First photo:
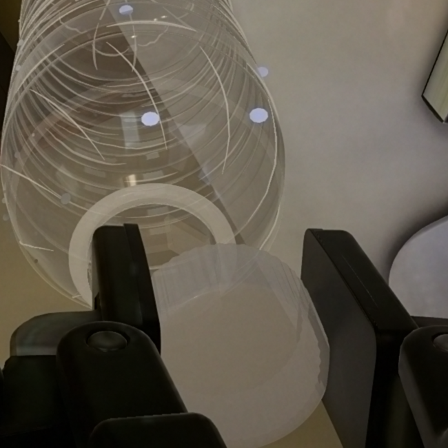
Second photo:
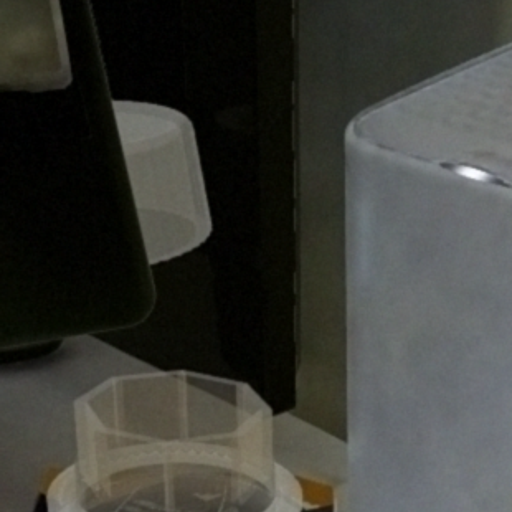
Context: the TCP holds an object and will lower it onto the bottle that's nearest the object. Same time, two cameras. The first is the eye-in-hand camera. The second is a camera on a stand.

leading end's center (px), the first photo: (221, 325)
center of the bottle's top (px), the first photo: (157, 298)
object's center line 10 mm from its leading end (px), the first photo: (231, 359)
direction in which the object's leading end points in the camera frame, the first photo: [0.00, -0.31, 0.95]
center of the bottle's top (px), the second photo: (174, 405)
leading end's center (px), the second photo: (89, 237)
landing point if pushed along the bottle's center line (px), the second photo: (99, 381)
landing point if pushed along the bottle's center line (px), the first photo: (208, 259)
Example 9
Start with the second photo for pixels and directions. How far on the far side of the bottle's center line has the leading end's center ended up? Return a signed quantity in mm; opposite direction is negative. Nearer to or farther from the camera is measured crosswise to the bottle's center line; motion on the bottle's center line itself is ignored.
+8
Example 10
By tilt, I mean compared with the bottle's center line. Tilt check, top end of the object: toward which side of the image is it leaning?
Left
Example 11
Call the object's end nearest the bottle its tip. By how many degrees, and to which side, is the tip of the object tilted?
8° to the right
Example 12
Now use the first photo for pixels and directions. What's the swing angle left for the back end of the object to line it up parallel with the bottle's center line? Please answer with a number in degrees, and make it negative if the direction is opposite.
+2
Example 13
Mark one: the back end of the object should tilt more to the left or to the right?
left
